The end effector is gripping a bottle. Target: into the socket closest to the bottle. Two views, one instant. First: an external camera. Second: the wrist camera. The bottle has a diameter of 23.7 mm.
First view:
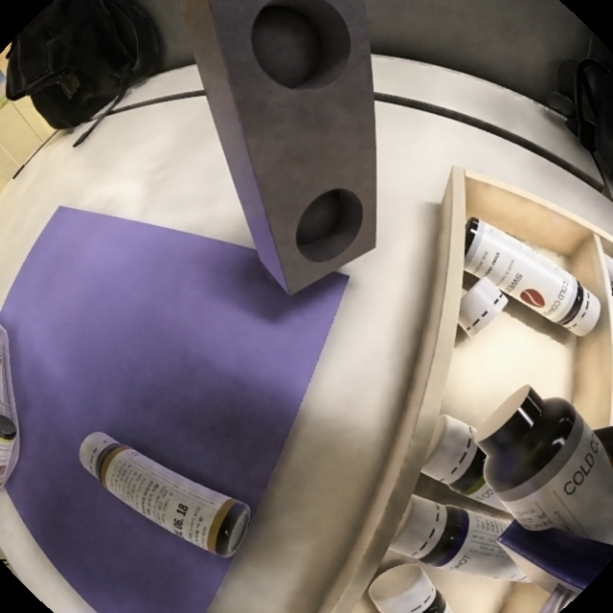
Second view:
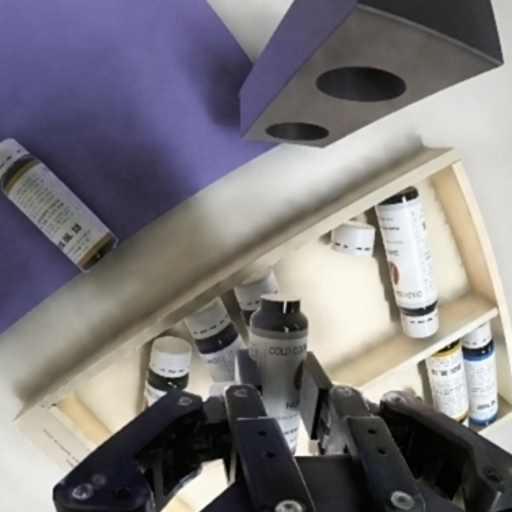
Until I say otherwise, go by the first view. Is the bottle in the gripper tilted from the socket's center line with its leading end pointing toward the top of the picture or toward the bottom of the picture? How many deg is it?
Up, 0.8°

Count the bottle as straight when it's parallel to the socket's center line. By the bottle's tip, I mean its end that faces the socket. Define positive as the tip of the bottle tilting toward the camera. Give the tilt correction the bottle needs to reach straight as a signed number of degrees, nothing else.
-4.1

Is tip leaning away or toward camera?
toward

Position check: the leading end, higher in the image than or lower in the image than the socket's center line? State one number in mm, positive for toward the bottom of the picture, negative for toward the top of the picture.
5.8

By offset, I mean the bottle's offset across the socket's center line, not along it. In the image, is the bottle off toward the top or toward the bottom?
Bottom

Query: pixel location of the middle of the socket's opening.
(331, 227)

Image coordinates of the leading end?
(502, 413)

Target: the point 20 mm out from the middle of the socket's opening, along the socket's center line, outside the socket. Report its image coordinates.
(377, 262)

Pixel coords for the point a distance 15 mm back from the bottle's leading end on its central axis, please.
(542, 460)

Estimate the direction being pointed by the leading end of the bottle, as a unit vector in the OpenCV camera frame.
[-0.56, -0.64, 0.53]

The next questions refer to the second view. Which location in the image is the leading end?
(280, 297)

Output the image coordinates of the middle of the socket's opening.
(297, 132)

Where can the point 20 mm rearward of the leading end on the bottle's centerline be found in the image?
(278, 345)

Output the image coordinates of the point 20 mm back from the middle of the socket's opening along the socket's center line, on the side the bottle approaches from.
(297, 181)

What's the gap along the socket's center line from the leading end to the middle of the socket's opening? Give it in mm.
65.8 mm

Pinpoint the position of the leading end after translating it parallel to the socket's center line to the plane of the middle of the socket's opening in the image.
(283, 133)

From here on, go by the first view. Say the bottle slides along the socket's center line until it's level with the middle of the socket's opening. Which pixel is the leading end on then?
(321, 243)
